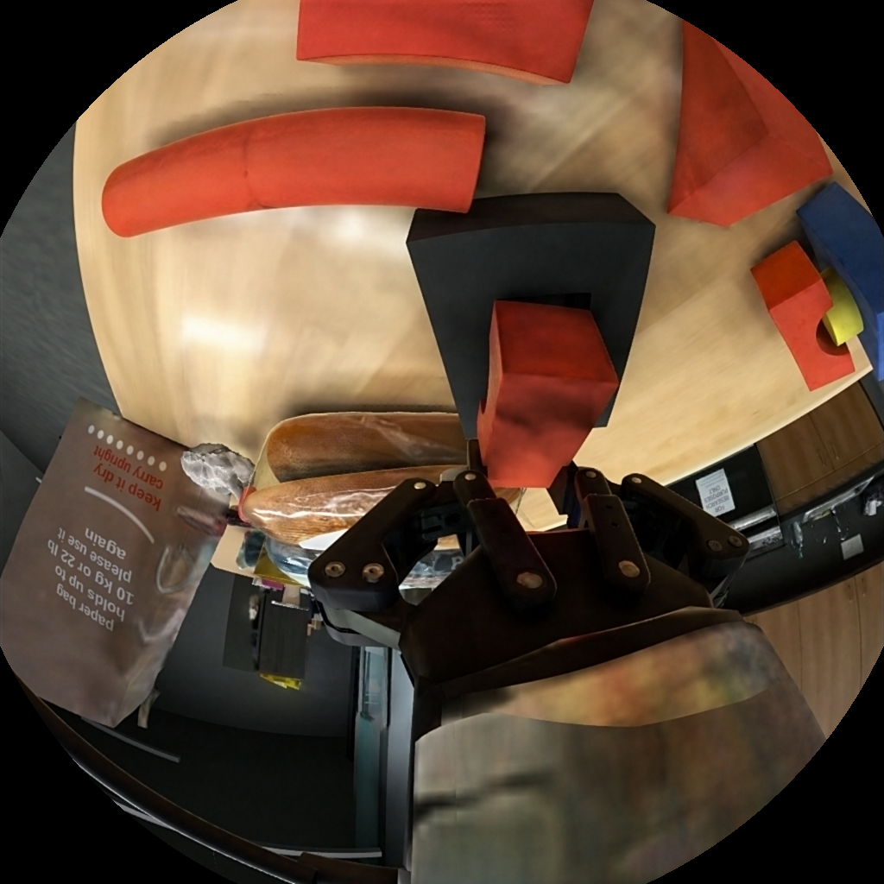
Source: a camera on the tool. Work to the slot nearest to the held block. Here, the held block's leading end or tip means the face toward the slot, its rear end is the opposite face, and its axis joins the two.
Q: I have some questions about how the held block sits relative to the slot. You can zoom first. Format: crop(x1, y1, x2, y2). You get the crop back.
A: crop(380, 230, 640, 490)
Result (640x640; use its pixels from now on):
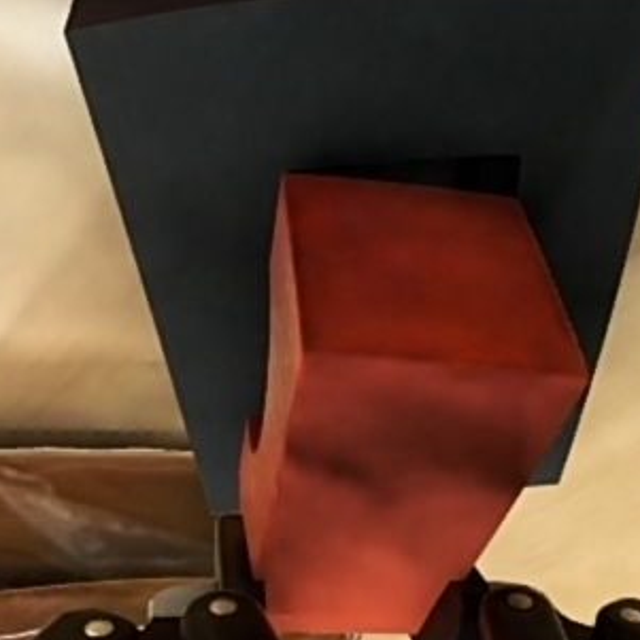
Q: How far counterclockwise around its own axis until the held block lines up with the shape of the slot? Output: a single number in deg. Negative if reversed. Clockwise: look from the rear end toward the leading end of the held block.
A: 12
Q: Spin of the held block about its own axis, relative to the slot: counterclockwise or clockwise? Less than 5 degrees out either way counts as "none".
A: clockwise
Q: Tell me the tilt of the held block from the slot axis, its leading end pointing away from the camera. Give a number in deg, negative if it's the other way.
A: 1
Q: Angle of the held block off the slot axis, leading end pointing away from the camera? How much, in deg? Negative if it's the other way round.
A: 1
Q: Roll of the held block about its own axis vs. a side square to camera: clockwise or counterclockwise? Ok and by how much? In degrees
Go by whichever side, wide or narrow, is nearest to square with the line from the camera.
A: clockwise, 17 degrees
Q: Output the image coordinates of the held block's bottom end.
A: (359, 352)
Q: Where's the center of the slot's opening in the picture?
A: (403, 328)
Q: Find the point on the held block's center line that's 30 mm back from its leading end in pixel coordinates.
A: (378, 490)
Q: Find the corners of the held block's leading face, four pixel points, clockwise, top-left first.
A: (281, 169), (518, 195), (405, 477), (238, 469)
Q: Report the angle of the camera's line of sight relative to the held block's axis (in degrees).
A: 47 degrees
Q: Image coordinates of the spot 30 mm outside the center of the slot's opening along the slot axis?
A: (431, 460)
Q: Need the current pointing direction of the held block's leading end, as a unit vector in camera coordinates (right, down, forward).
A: [0.04, -0.85, 0.53]
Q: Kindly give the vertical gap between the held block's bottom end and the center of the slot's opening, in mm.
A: 6.3 mm
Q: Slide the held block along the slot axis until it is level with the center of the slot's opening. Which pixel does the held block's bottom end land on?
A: (354, 327)
